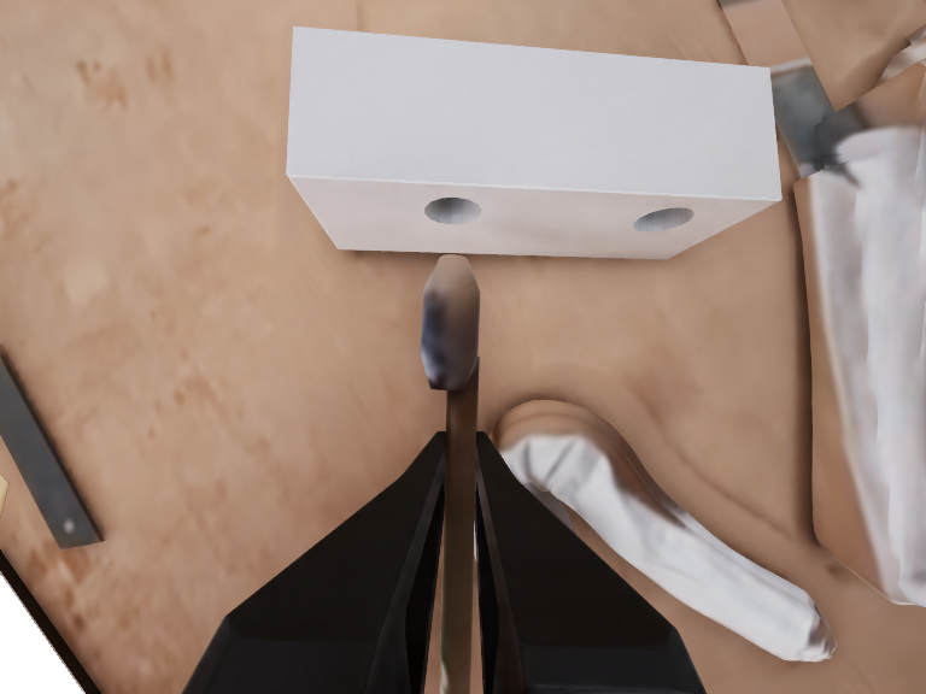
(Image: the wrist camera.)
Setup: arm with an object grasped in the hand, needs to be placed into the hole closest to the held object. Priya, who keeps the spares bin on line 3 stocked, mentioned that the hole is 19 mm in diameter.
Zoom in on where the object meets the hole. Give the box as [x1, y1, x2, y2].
[240, 70, 610, 440]
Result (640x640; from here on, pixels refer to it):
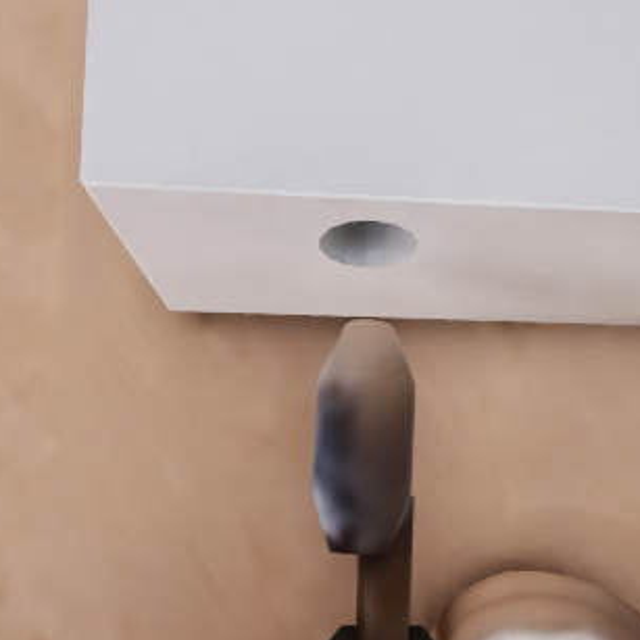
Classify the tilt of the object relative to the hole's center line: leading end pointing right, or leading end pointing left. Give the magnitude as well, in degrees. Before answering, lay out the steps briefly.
Leading end at (368, 327)
50 mm back along its center line: (359, 603)
If it were straight, that would be at (368, 604)
The difference has a component of 9.1 px left
At about 5.67 px/mm, that's 9.1 / 5.67 = 1.6 mm
Its back end leans asin(1.6 / 50) = 2° that way, so its leading end points right
Answer: Right, 2 deg
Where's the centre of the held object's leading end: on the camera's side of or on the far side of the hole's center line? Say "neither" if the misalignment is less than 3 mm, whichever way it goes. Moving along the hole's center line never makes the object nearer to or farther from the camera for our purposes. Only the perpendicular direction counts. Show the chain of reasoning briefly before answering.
Leading end at (368, 327), hole at (368, 245)
Gap along the axis ≈ 17.4 mm
Pushed straight in, it lands at (368, 236)
Its miss has a component of 9.4 px towards the camera
Scale that way ≈ 2.56 px/mm
Offset = 9.4 / 2.56 = 3.7 mm
Answer: Camera's side
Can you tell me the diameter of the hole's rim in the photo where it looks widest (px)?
98 px
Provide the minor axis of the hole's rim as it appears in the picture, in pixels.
47 px
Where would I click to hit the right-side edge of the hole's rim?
(418, 246)
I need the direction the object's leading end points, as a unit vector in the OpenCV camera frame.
[0.03, -1.00, 0.07]
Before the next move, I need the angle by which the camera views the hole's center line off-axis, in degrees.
64 deg
